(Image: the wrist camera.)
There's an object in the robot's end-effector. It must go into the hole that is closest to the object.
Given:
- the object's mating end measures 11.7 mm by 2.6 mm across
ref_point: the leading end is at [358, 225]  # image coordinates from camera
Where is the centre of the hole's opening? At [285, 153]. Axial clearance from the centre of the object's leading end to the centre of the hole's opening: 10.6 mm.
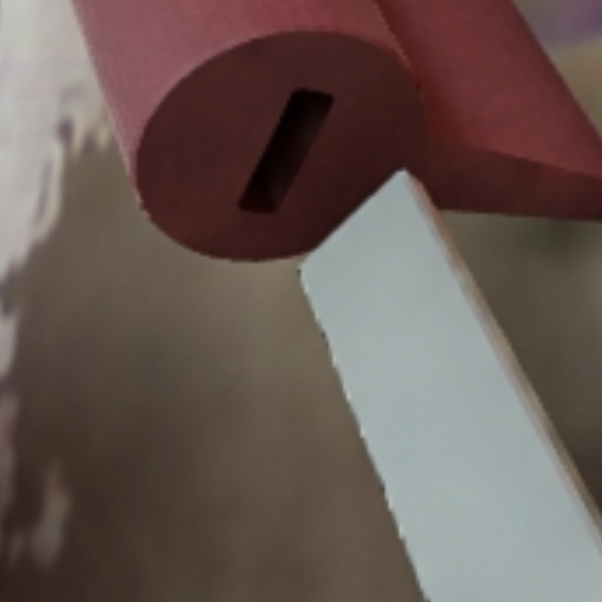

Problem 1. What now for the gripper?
Swing the object's back end 11° farther from the camera, pivoting on its leading end. Roll it 24° counterclockwise, as seen from its back end. Shift the object 3 mm left. Then slide it straight in.
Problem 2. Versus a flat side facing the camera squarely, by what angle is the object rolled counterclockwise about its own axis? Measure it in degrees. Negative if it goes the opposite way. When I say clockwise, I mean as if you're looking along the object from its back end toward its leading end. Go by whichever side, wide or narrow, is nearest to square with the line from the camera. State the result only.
23
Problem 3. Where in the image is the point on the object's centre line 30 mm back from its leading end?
[475, 480]
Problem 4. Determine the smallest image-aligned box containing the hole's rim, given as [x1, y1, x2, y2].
[235, 87, 337, 215]
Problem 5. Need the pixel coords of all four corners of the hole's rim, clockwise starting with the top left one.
[294, 87], [337, 95], [276, 215], [235, 209]
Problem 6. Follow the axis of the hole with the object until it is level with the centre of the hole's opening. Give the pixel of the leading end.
[318, 138]
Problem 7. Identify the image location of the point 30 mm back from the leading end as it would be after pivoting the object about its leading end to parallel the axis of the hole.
[500, 530]
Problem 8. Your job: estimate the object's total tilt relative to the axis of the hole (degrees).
11°
